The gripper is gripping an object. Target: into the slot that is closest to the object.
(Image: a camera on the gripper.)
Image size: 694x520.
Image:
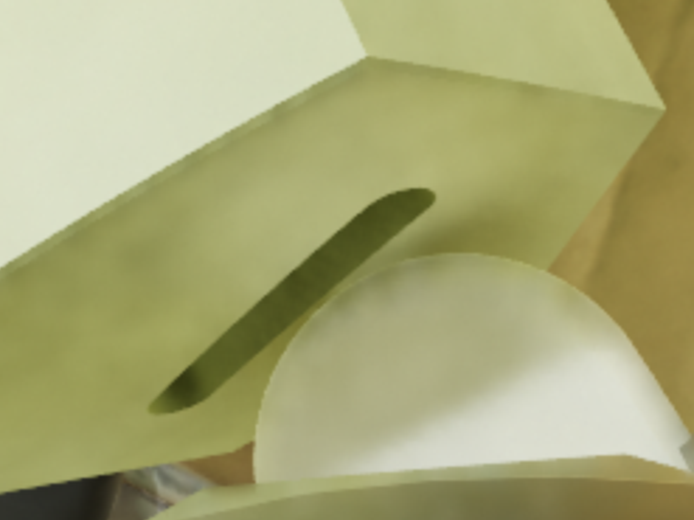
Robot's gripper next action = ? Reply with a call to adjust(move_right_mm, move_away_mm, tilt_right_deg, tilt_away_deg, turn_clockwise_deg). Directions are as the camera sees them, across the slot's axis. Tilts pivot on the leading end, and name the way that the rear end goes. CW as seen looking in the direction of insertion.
adjust(-8.1, -1.5, -9, -13, -29)
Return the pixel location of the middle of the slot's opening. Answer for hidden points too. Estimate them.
x=278, y=310
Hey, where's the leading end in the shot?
x=343, y=289
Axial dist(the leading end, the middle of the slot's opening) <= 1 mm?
yes
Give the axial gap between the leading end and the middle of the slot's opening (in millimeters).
0
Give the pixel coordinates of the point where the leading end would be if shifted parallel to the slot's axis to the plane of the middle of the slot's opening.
x=342, y=286
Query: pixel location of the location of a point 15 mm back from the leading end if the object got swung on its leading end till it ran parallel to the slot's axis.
x=393, y=398
